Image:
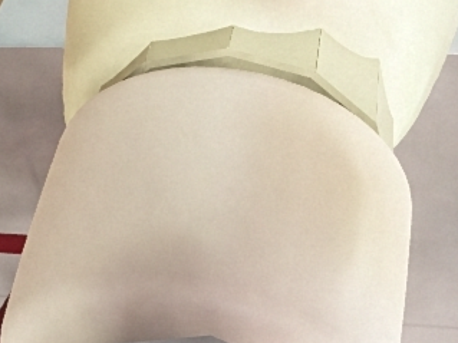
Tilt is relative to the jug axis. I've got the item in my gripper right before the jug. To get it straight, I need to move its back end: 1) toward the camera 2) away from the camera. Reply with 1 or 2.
1
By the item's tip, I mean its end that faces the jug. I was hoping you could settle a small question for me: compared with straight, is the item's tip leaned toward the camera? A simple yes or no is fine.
Yes
